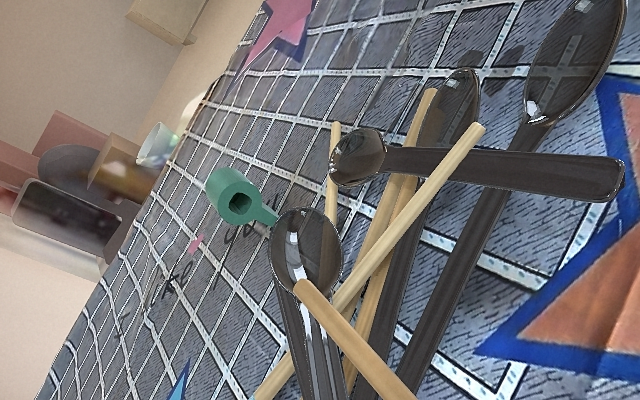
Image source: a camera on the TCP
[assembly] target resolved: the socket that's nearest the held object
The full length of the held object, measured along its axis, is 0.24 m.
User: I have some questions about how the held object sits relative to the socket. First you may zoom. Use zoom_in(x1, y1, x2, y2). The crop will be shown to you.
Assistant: zoom_in(160, 160, 340, 340)
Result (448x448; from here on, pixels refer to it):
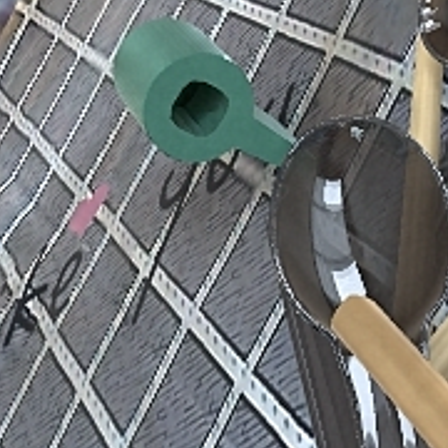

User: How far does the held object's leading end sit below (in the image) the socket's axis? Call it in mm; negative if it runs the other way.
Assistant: -1.9

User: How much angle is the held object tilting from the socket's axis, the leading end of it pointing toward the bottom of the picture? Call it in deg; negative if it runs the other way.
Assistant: -4
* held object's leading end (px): [352, 314]
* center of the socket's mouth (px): [199, 108]
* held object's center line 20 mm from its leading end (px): [405, 375]
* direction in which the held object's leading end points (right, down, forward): [-0.43, -0.33, 0.84]
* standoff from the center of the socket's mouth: 120.6 mm
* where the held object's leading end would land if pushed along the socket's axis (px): [176, 103]
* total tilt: 5°
